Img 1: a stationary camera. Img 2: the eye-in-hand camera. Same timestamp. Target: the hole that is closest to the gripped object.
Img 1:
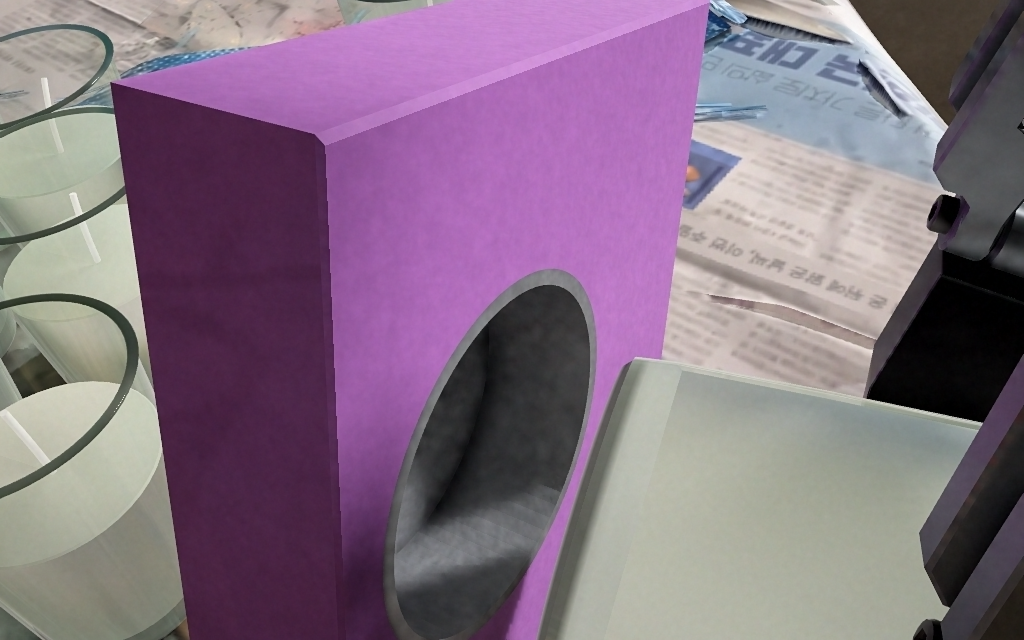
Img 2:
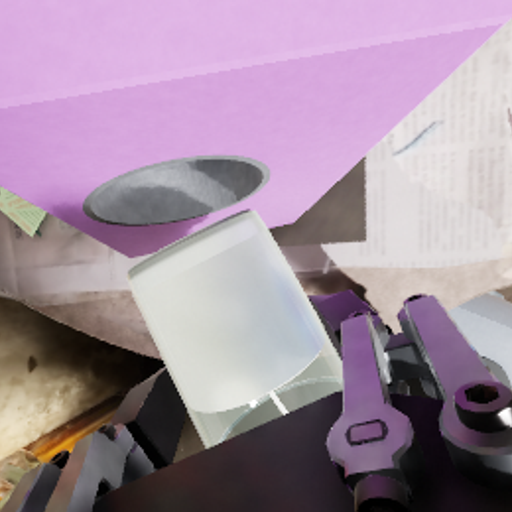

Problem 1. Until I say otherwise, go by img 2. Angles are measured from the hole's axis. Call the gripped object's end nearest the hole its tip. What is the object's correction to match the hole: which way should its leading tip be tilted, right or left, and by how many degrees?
Right, 14.1 degrees

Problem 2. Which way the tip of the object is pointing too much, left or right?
It points too much to the left.

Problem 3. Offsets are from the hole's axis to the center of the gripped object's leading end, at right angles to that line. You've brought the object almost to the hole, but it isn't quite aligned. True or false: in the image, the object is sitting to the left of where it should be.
True

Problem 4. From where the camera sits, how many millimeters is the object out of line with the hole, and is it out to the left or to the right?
1 mm, to the left

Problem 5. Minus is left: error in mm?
-1 mm

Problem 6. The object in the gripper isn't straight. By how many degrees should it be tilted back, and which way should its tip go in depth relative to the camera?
6.5°, tip away from the camera

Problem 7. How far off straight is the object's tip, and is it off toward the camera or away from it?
6.5°, toward the camera

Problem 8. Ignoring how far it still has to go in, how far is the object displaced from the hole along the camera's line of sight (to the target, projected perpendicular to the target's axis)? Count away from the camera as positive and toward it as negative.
+4 mm

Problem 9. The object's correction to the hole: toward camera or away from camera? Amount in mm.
Toward camera, 4 mm.

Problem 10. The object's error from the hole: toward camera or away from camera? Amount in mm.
Away from camera, 4 mm.
